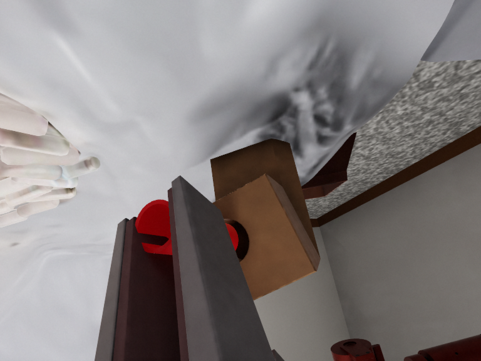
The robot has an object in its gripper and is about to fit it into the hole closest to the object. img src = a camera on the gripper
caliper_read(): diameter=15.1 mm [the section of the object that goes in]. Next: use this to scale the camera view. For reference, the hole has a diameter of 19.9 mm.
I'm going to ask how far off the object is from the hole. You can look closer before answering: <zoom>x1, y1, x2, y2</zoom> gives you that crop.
<zoom>130, 130, 300, 300</zoom>
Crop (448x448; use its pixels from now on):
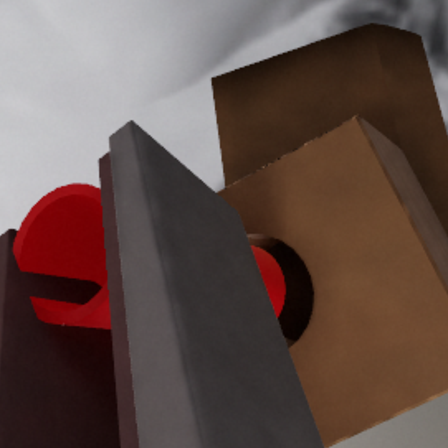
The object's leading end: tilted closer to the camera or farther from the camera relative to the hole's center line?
closer
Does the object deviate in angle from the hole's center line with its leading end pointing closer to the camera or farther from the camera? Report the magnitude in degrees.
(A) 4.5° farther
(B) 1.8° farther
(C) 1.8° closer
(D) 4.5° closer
D
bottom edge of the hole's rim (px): (263, 359)
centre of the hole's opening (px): (254, 295)
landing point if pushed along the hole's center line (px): (251, 292)
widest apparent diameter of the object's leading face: 96 px
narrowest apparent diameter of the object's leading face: 84 px
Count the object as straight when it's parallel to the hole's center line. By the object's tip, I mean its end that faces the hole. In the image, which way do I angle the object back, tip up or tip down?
Tip up
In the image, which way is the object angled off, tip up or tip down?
Tip down
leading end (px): (244, 292)
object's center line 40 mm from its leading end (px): (89, 257)
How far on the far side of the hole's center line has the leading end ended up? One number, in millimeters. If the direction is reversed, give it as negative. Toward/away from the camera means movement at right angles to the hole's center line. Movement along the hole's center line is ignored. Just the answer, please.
0.5
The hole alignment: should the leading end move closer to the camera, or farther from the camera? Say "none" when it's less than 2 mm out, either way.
none
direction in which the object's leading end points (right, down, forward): [0.38, 0.28, 0.88]
